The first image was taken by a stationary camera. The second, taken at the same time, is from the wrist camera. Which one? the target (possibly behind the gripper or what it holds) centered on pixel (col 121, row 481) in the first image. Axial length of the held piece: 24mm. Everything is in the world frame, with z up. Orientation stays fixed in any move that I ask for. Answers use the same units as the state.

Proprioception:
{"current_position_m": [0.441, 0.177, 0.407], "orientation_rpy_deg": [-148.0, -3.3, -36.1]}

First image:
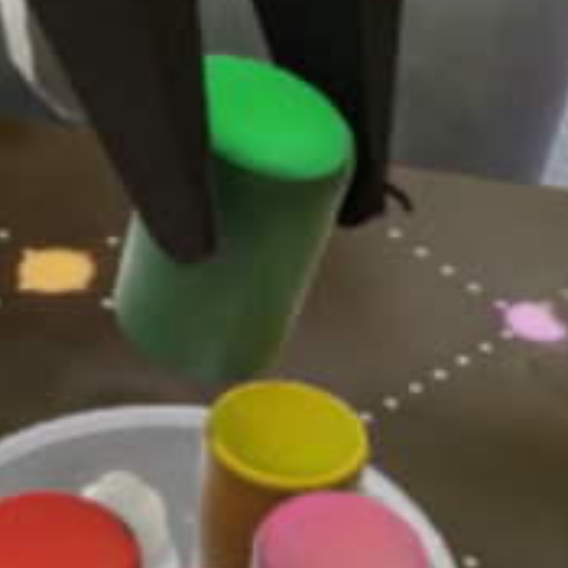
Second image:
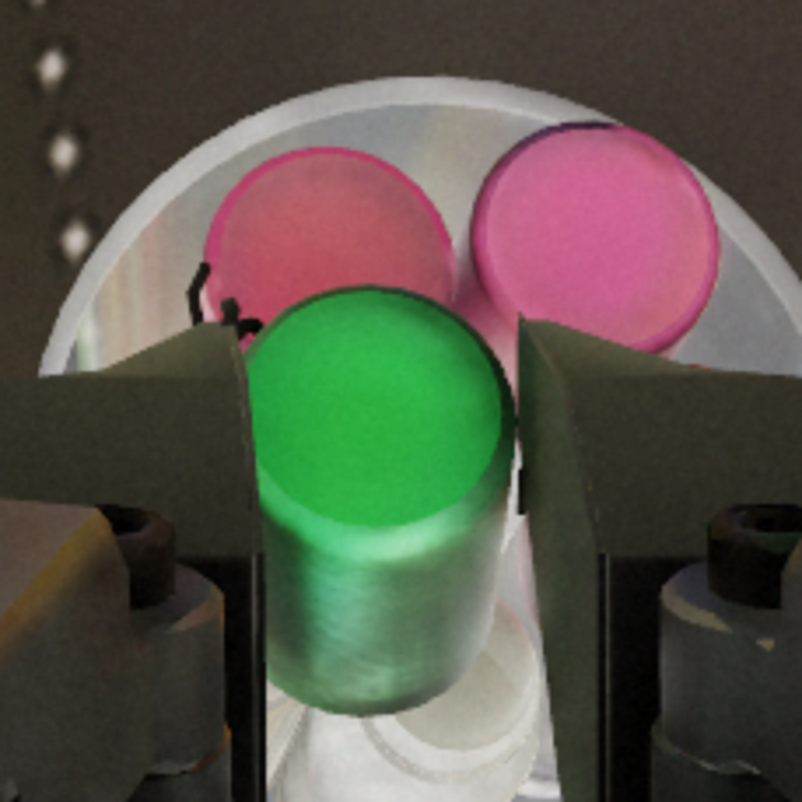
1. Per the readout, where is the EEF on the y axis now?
0.177

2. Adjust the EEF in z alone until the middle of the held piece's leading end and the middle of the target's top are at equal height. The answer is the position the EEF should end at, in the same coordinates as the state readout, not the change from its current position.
[0.441, 0.177, 0.390]

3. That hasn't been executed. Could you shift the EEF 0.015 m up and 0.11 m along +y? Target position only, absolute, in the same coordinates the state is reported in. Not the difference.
[0.441, 0.287, 0.422]
